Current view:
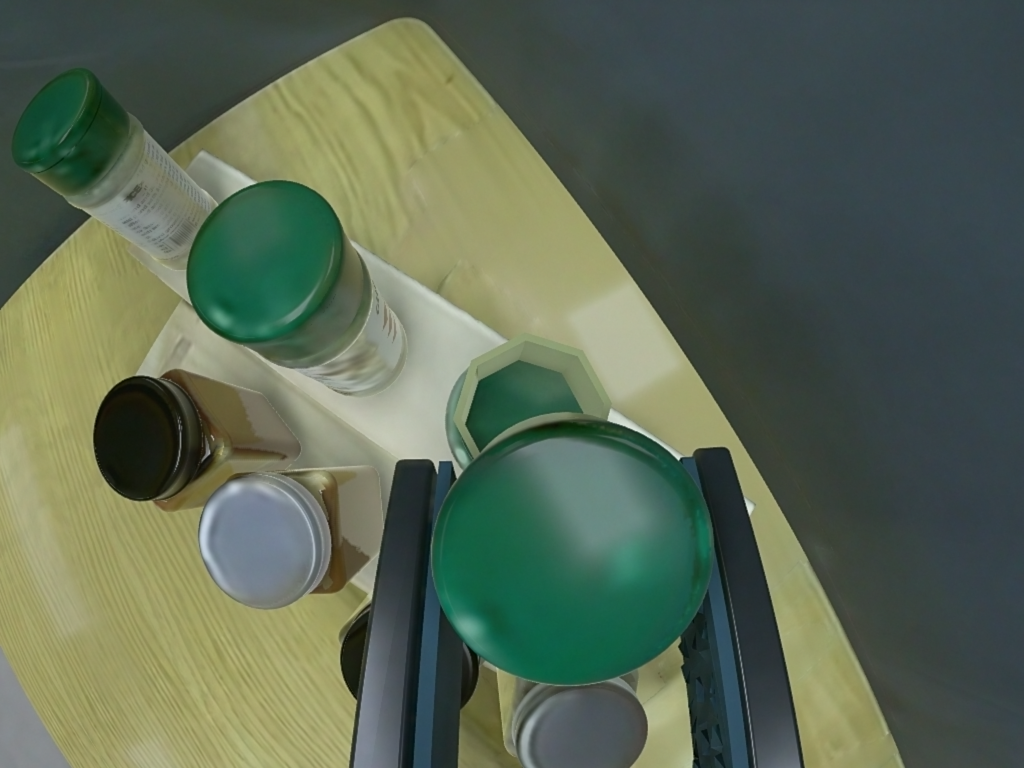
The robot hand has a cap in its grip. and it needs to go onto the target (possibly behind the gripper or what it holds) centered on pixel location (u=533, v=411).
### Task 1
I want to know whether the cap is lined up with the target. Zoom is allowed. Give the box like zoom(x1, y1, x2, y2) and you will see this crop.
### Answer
zoom(300, 190, 800, 690)
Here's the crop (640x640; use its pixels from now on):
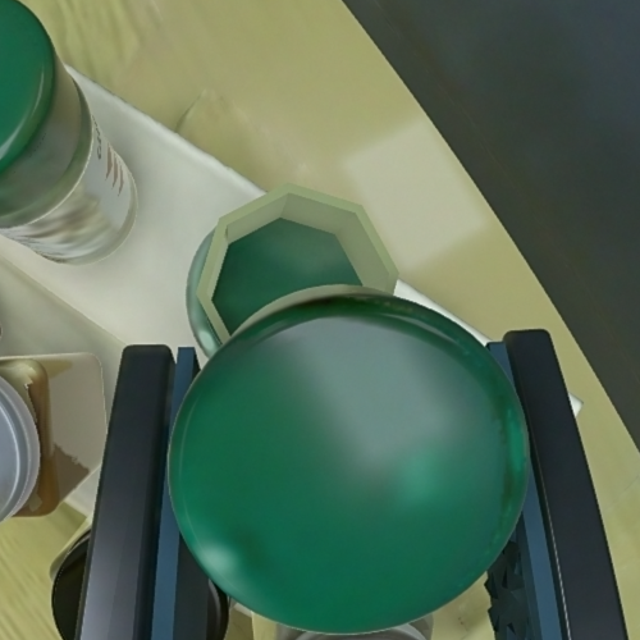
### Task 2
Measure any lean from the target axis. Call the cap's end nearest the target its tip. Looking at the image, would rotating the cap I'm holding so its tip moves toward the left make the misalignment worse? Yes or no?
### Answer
No
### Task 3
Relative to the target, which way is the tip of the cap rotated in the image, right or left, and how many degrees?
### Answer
Right, 5 degrees
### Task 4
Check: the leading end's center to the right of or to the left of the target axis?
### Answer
right
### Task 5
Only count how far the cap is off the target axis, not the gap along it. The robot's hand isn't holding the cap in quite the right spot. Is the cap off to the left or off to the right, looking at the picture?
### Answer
It's off to the right.
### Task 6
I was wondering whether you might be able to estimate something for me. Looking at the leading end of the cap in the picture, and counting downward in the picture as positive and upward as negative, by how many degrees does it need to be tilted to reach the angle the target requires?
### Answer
+8°
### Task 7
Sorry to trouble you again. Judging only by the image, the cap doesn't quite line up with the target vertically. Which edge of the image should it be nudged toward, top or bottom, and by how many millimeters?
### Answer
Top, 18 mm
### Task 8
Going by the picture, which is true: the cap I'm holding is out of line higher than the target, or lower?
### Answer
lower
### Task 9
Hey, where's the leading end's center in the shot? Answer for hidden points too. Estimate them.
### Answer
(338, 421)
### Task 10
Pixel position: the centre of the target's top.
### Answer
(299, 283)
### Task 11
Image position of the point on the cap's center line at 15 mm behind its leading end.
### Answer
(347, 457)
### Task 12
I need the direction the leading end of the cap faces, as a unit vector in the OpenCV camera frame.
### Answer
[0.04, 0.00, 1.00]
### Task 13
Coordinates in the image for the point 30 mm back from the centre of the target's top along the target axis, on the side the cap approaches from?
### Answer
(328, 256)
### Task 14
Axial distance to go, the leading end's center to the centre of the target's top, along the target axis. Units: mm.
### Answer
Can't tell exactly when looking along the axis: roughly 7 to 18 mm. A look from the side would settle it.
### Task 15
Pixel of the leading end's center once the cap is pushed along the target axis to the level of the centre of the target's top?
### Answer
(327, 412)
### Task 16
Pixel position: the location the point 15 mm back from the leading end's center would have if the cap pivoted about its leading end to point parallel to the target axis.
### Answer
(361, 437)
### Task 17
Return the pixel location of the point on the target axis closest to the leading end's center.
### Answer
(306, 276)
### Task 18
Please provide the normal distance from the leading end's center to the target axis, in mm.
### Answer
19
